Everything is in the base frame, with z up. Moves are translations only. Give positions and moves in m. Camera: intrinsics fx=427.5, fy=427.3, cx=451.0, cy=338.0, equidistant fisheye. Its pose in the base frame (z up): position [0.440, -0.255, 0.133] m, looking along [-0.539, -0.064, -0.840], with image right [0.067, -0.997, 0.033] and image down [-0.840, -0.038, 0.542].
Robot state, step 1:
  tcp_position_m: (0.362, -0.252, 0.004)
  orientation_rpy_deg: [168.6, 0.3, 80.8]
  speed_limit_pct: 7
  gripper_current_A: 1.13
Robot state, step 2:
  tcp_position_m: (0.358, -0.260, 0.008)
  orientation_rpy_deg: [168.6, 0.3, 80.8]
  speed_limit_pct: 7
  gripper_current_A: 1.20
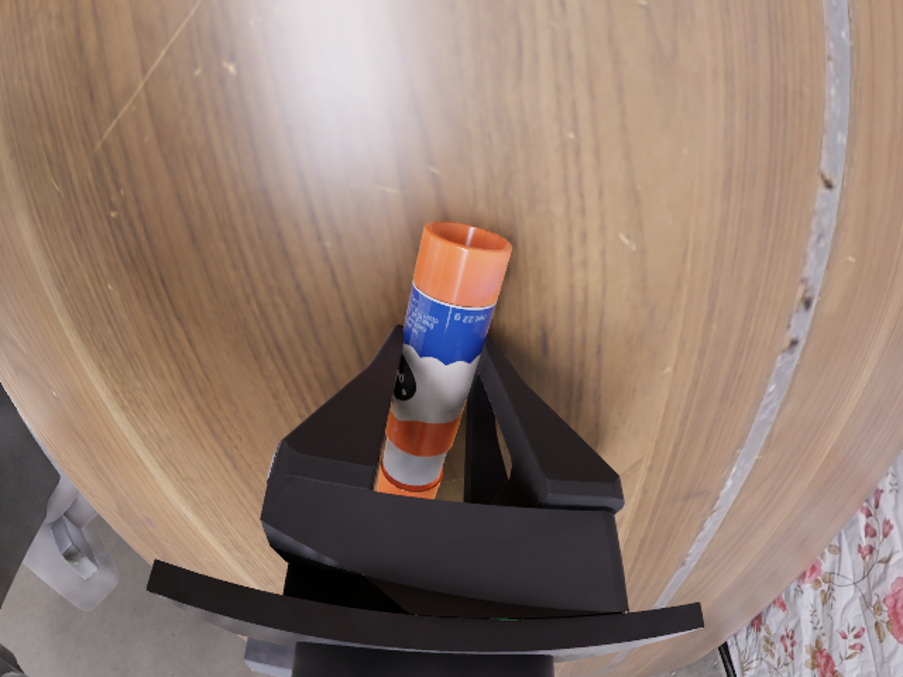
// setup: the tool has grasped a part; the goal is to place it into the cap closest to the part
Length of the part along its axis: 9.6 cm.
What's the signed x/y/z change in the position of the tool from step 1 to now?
(-0.004, -0.008, 0.004)
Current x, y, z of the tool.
(0.358, -0.260, 0.008)
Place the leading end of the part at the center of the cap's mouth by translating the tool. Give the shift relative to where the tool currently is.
(-0.007, 0.000, -0.004)
